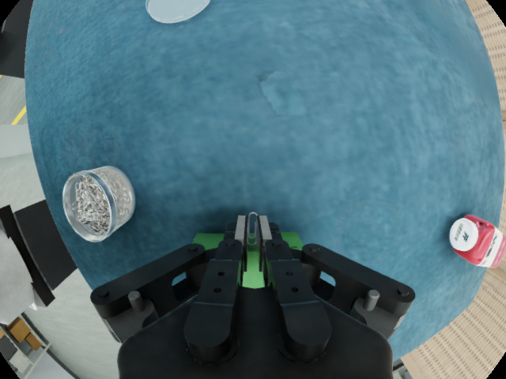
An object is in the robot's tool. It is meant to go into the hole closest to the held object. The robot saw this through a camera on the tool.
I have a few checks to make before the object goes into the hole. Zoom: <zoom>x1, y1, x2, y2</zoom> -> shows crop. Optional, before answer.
<zoom>200, 180, 300, 280</zoom>
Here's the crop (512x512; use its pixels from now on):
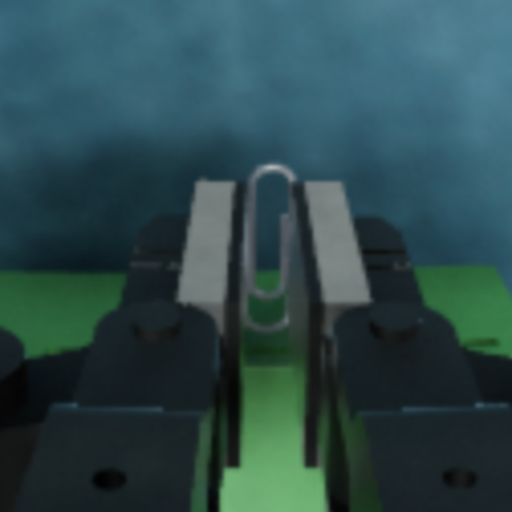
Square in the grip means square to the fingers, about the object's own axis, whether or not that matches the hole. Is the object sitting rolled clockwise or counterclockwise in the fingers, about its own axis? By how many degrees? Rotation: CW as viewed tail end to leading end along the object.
Hard to tell from this view: somewhere between 11 degrees clockwise and 26 degrees counterclockwise. I'd look again from closer, or from another side.
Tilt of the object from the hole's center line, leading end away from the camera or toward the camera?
Away
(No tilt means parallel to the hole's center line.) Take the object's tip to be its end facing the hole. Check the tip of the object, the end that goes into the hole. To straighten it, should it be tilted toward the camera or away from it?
Toward the camera
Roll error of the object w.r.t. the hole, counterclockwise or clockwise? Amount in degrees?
Hard to tell from this view: somewhere between 5 degrees clockwise and 32 degrees counterclockwise. I'd look again from closer, or from another side.
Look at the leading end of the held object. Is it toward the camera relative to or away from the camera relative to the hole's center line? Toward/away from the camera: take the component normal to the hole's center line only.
Away
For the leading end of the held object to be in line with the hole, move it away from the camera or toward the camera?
Toward
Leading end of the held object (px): (266, 331)
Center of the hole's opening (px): (273, 351)
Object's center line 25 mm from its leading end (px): (268, 189)
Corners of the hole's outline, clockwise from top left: (242, 348), (302, 347), (304, 354), (242, 355)
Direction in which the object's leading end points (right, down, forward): [-0.02, 0.91, 0.41]
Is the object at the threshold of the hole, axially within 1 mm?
Yes
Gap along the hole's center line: 0.6 mm
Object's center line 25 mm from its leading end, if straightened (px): (266, 174)
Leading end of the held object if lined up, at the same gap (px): (273, 347)
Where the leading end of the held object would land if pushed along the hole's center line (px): (266, 335)
